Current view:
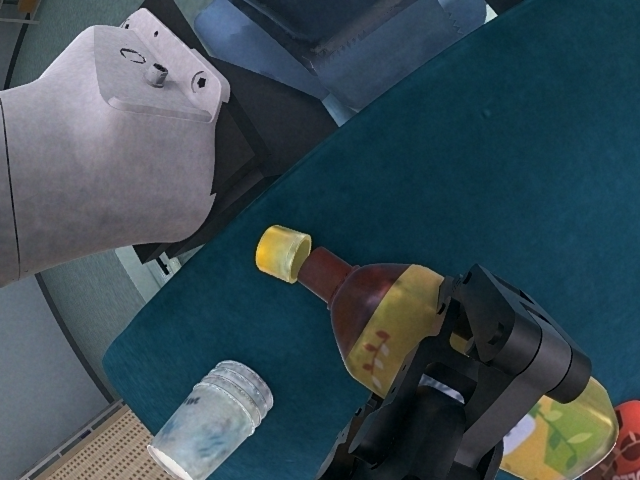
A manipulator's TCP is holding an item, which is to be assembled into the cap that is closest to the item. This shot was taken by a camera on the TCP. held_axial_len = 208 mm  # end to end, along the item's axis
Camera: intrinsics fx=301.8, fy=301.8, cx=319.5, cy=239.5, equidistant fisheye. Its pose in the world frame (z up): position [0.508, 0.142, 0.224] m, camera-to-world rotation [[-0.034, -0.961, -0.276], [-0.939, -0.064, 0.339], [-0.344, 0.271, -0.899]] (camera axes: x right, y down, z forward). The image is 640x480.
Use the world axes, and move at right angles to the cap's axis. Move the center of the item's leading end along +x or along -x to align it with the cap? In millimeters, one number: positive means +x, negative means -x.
-1.0
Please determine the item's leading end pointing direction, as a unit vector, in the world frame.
[0.41, 0.89, -0.19]
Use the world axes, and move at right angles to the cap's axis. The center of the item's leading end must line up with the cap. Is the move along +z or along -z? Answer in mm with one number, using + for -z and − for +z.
3.4
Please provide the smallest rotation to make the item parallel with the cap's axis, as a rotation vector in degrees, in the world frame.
[11, -3, 10]
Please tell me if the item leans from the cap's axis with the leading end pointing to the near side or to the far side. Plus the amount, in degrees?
far side, 5.8°
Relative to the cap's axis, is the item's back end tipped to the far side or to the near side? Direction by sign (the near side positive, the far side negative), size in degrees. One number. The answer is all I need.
5.8
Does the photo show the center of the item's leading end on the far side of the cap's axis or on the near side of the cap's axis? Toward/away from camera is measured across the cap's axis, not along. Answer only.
near side
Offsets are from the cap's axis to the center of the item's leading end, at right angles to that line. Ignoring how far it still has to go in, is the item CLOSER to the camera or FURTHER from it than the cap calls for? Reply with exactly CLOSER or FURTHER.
CLOSER
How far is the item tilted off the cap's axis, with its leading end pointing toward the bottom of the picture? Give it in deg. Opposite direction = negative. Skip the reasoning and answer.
-13.6
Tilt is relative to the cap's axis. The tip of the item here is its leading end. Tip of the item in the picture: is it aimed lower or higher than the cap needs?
higher
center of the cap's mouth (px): (300, 259)
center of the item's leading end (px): (311, 264)
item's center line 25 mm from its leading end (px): (345, 288)
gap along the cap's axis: 8.1 mm
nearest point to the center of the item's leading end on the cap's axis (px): (312, 263)
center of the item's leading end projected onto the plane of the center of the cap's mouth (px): (298, 259)
